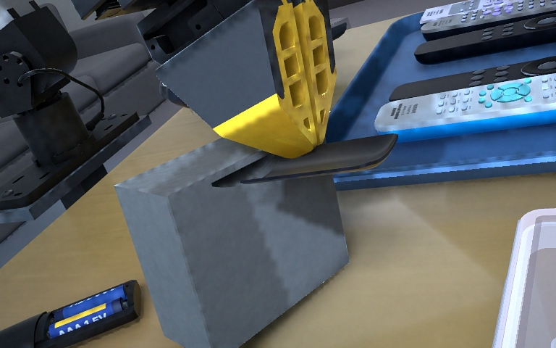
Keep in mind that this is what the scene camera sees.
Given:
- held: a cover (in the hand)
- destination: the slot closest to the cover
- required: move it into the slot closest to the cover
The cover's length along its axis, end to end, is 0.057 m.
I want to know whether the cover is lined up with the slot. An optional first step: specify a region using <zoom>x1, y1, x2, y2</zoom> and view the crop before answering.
<zoom>130, 80, 390, 340</zoom>
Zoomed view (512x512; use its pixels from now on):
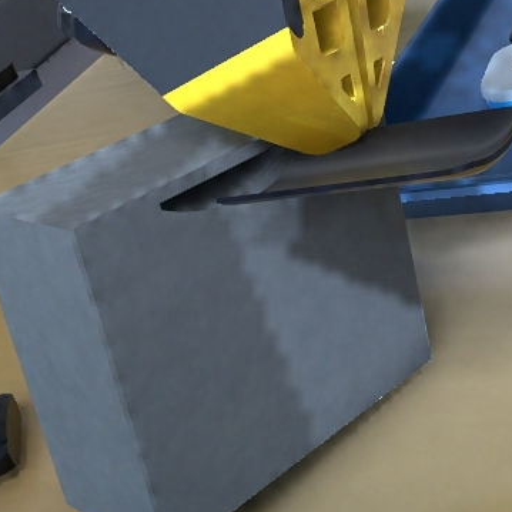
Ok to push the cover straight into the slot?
Not yet. Swing the cover's tail end 12.8 degrees down in the image and 11.2 degrees closer to the camera, pivoting on its leading end. Shift the cover 2.3 mm down in the image and 5.2 mm closer to the camera. Then guide it straight in.
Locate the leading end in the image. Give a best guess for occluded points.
(264, 179)
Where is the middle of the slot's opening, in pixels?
(228, 185)
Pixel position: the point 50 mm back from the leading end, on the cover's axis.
(472, 150)
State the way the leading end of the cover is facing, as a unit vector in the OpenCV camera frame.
[-0.82, 0.11, 0.56]
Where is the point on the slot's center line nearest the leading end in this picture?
(245, 188)
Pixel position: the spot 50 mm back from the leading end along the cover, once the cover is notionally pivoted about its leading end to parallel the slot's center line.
(443, 203)
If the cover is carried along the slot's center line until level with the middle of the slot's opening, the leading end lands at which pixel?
(247, 177)
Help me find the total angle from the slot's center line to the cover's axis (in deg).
16.9 degrees
